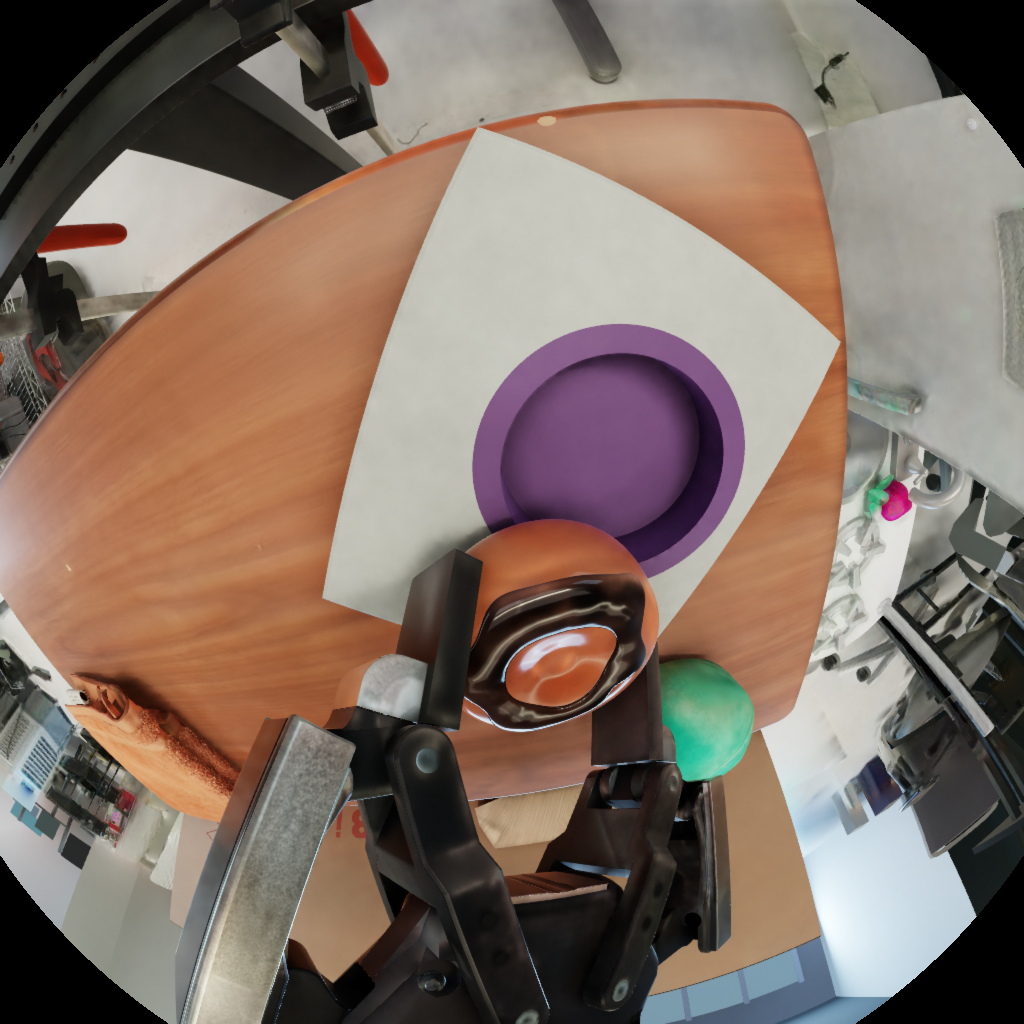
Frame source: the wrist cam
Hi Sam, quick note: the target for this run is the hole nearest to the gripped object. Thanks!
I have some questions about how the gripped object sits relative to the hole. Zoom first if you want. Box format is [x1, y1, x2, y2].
[290, 260, 870, 840]
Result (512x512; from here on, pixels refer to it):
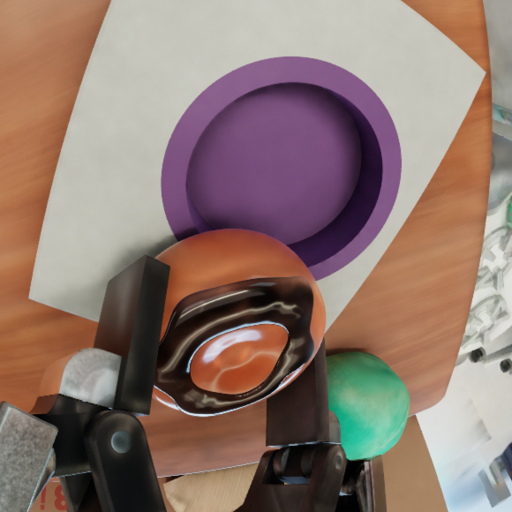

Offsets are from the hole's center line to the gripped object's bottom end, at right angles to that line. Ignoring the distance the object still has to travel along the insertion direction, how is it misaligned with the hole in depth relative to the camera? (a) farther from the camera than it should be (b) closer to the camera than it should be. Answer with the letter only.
a

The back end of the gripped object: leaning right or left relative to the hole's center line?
right
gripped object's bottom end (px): (215, 305)
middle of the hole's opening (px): (290, 187)
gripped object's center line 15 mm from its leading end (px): (229, 337)
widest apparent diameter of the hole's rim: 203 px
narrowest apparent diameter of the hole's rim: 183 px
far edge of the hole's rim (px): (307, 267)
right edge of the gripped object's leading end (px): (295, 269)
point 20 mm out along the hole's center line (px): (310, 218)
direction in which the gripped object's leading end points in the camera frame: [-0.23, -0.46, 0.86]
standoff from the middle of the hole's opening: 7.6 mm
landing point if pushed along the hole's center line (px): (213, 290)
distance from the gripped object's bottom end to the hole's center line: 43.7 mm
